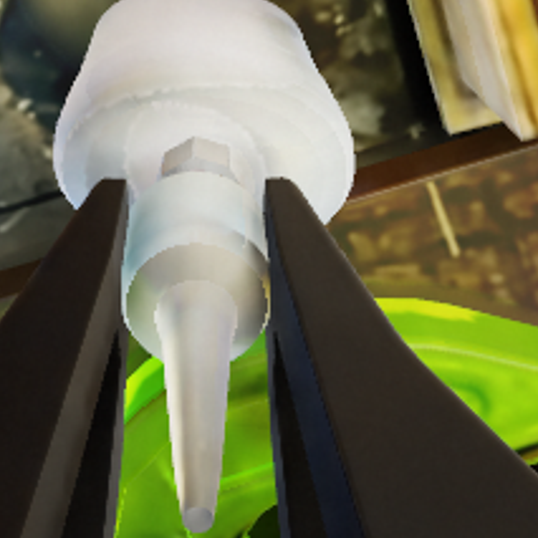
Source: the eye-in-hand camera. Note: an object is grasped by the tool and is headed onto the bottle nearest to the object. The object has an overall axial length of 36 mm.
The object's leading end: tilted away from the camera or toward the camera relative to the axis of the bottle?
Toward

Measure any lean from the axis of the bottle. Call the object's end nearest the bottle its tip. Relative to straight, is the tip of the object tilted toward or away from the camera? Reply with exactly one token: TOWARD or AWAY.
TOWARD

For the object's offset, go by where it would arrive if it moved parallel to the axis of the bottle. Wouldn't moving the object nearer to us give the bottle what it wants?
No

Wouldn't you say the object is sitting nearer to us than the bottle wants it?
Yes
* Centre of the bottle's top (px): (199, 204)
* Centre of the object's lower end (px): (195, 237)
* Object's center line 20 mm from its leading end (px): (196, 369)
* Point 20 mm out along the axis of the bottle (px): (199, 280)
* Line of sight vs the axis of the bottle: 23 degrees
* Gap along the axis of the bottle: 15.5 mm
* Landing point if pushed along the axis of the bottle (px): (196, 183)
